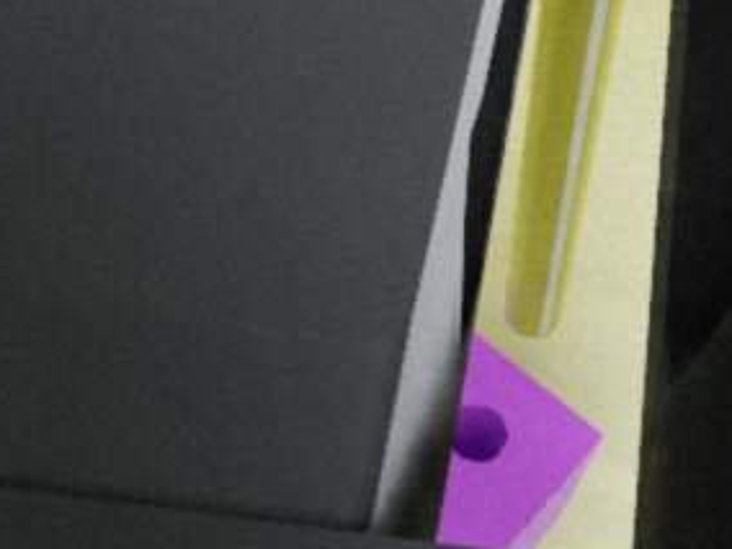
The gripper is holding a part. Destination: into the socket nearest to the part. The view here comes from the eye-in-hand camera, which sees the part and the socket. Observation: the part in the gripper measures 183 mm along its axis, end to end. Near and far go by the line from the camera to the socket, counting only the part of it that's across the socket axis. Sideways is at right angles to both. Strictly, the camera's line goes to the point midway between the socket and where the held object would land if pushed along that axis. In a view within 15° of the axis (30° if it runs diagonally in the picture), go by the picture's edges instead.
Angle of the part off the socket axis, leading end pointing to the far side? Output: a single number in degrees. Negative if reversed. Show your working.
Leading end at x=533, y=311
50 mm back along its center line: x=569, y=84
If it were straight, that would be at x=630, y=68
The difference has a component of 33.8 px to the near side
At about 7.8 px/mm, that's 33.8 / 7.8 = 4.3 mm
Its rear end leans asin(4.3 / 50) = 5° that way, so its leading end points to the far side
Answer: 5

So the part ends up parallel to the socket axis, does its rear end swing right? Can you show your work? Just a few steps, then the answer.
Leading end at x=533, y=311
50 mm back along its center line: x=569, y=84
If it were straight, that would be at x=630, y=68
The difference has a component of 51.1 px left
At about 10.12 px/mm, that's 51.1 / 10.12 = 5.0 mm
Its rear end leans asin(5.0 / 50) = 6° that way, so its leading end points right
Answer: yes

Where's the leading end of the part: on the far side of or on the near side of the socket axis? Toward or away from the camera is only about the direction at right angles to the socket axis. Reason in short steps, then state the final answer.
Leading end at x=533, y=311, socket at x=476, y=432
Gap along the axis ≈ 27.3 mm
Pushed straight in, it lands at x=495, y=405
Its miss has a component of 32.4 px to the far side
Scale that way ≈ 6.4 px/mm
Offset = 32.4 / 6.4 = 5.1 mm
Answer: far side
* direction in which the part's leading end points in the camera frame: [-0.01, 0.49, 0.87]
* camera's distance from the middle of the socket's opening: 22.4 cm
